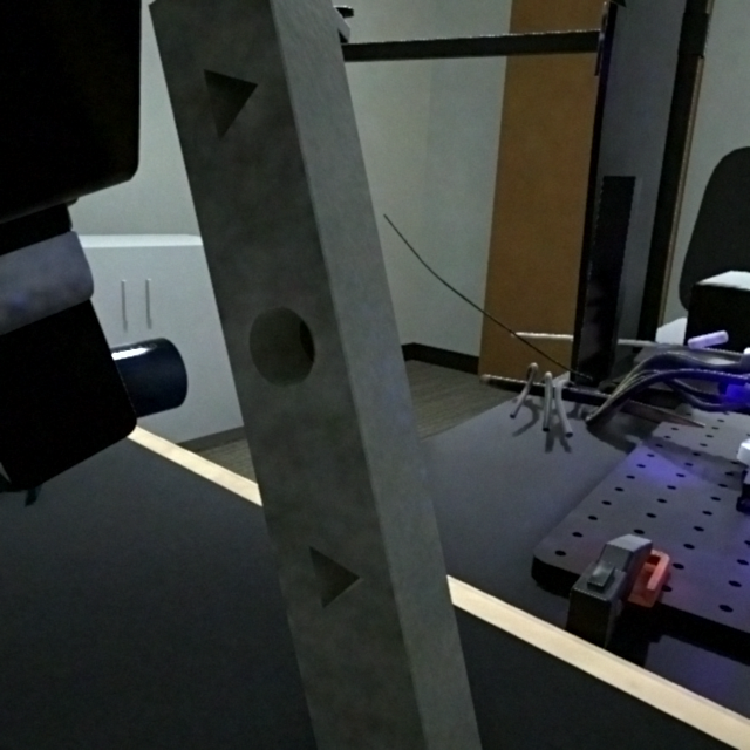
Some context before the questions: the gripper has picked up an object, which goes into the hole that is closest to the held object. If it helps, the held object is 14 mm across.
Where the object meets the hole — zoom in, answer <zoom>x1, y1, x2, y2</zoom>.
<zoom>80, 190, 410, 520</zoom>
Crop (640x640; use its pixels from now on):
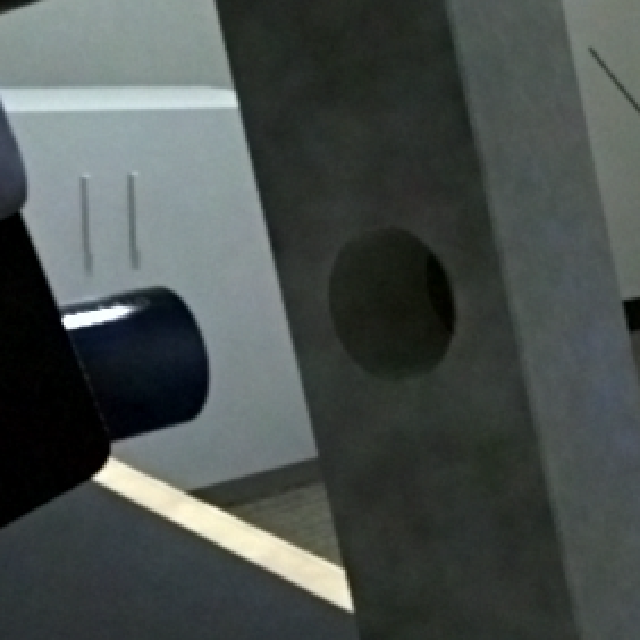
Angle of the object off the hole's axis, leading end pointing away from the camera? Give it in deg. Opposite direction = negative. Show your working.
If it were straight, the object would be seen about 48° from end-on
It's seen about 63° from end-on
Its tail end leans 63 - 48 = 15° farther from the camera, so its leading end points closer to the camera
Answer: -15
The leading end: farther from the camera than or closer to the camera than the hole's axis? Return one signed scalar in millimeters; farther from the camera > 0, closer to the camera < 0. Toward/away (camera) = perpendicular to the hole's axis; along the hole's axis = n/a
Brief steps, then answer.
Leading end at (177, 352), hole at (389, 305)
Gap along the axis ≈ 26.5 mm
Pushed straight in, it lands at (347, 309)
Its miss has a component of 42.0 px farther from the camera
Scale that way ≈ 6.62 px/mm
Offset = 42.0 / 6.62 = 6.3 mm
Answer: 6.3
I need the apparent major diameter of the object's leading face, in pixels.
139
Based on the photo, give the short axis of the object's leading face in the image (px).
66
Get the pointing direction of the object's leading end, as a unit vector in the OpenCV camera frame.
[0.70, -0.21, 0.68]
